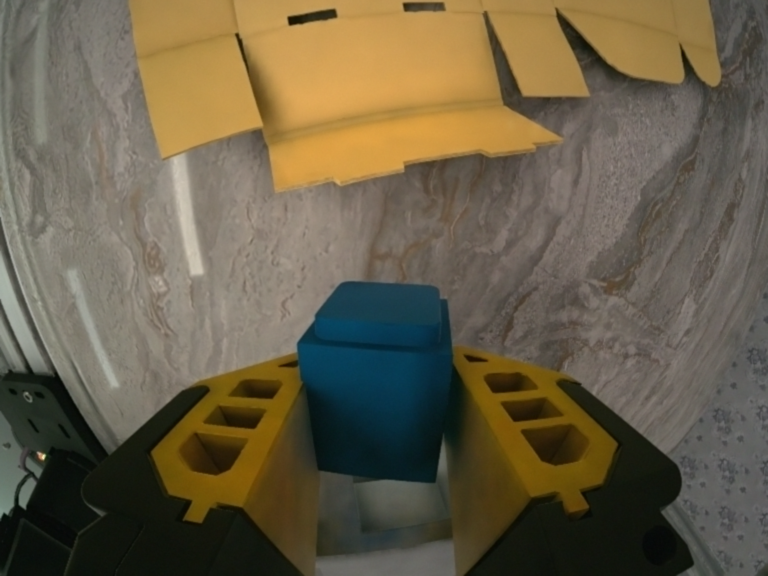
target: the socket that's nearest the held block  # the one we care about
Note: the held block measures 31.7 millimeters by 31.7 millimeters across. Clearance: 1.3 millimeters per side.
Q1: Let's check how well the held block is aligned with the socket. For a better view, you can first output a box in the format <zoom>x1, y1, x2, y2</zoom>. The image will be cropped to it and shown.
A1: <zoom>220, 180, 590, 550</zoom>
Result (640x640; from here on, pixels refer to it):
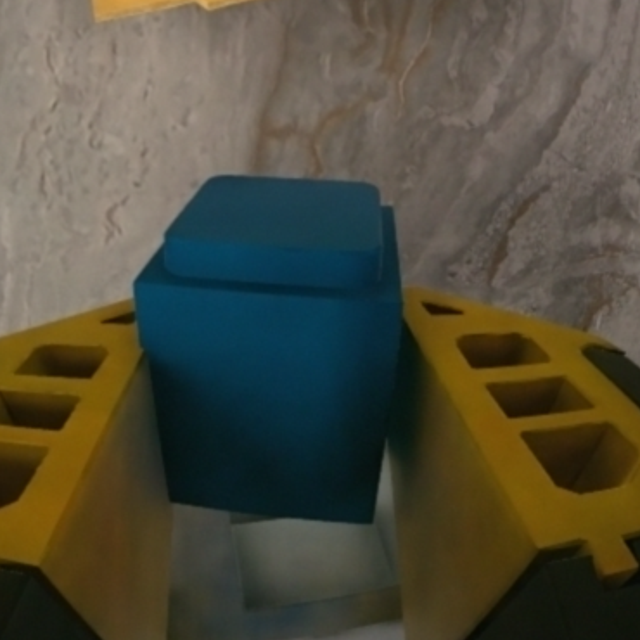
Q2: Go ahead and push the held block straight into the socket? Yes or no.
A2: No. Swing the held block's back end 8° nearer to the camera, pivoting on its leading end. Roll it 17° anticlockwise, as seen from its back end. Move the held block 8.0 mm to the right. Then slide it straight in.
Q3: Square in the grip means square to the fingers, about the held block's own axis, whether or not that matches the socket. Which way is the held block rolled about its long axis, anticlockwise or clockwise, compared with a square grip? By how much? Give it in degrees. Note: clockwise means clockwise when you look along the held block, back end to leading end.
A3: 8° clockwise
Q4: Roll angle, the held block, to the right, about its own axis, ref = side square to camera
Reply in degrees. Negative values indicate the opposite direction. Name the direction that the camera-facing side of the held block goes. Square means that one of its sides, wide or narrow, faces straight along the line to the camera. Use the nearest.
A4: -7
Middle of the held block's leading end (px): [279, 447]
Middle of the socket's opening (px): [320, 520]
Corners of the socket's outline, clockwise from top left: [222, 463], [381, 442], [432, 576], [242, 610]
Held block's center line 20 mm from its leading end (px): [280, 350]
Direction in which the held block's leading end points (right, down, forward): [-0.01, 0.95, 0.32]
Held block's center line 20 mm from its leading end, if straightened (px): [279, 362]
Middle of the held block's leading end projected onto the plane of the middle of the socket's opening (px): [278, 516]
